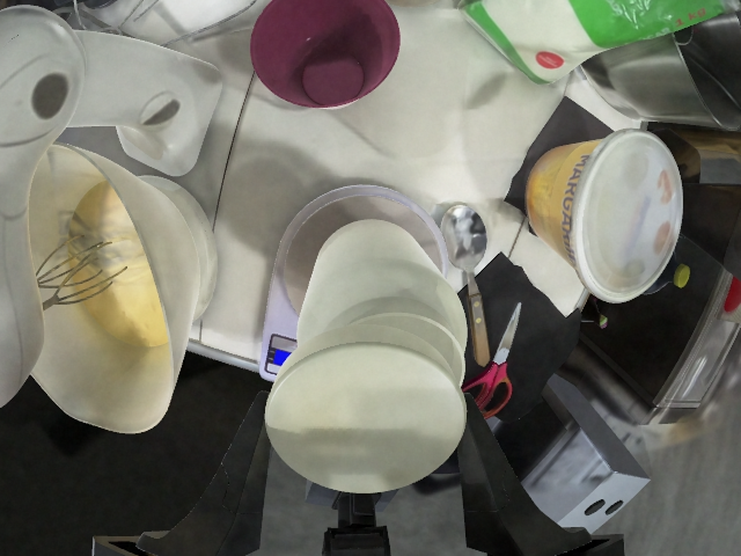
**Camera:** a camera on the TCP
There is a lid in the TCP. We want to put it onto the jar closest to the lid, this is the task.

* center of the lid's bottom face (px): (365, 409)
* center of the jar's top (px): (390, 381)
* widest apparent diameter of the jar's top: 152 px
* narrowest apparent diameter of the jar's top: 120 px
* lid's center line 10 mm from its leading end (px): (366, 425)
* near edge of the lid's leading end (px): (352, 325)
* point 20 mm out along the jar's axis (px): (396, 411)
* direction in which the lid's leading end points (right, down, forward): [-0.04, -0.26, 0.96]
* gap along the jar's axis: 18.1 mm
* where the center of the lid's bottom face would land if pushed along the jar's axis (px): (363, 383)
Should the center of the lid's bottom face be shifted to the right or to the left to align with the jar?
right
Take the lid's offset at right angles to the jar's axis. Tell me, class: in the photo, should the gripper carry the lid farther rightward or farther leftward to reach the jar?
It should carry it farther rightward.
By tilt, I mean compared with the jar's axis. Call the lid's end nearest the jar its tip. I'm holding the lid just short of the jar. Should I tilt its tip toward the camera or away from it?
Toward the camera.
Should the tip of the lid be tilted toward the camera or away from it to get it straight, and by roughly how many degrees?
Toward the camera, 5°
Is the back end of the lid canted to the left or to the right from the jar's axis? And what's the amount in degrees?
1° left
